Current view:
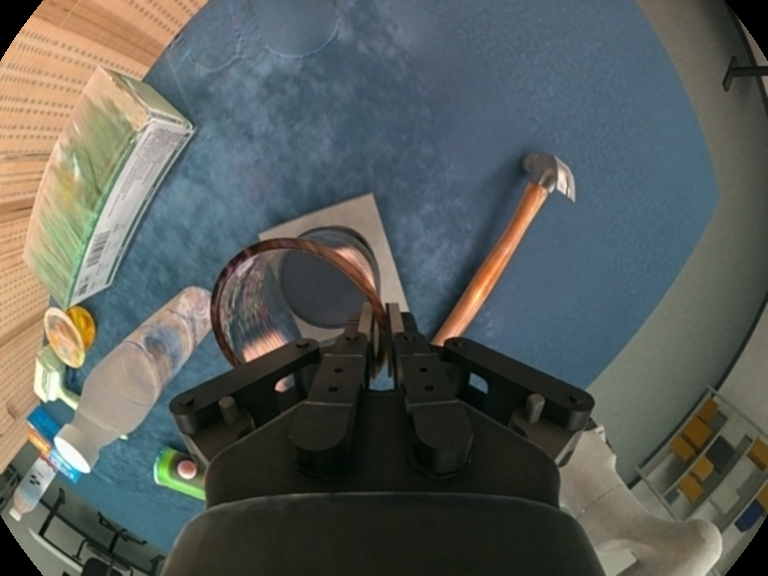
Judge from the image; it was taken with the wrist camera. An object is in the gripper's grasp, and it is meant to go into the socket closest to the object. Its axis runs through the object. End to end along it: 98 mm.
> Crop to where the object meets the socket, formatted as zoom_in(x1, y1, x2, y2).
zoom_in(180, 140, 440, 400)
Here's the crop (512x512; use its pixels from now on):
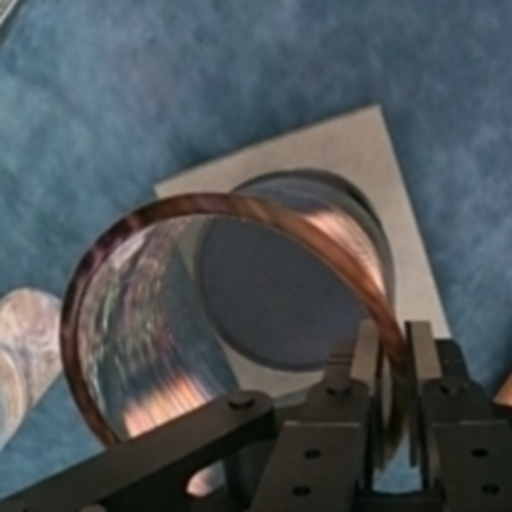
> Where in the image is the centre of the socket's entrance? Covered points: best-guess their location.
(304, 252)
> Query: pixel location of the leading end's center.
(293, 274)
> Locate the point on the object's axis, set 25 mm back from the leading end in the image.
(279, 293)
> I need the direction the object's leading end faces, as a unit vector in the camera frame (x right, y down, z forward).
[0.02, -0.29, 0.96]
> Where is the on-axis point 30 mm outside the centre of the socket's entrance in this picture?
(301, 271)
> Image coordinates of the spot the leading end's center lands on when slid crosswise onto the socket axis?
(297, 295)
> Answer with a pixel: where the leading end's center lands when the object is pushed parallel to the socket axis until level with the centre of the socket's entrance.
(300, 236)
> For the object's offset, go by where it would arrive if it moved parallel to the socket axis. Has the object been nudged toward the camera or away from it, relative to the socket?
Toward it
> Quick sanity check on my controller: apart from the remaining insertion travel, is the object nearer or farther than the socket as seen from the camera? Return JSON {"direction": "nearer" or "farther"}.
{"direction": "nearer"}
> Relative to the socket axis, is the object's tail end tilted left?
yes
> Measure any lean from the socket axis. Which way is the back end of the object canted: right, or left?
It's canted left.
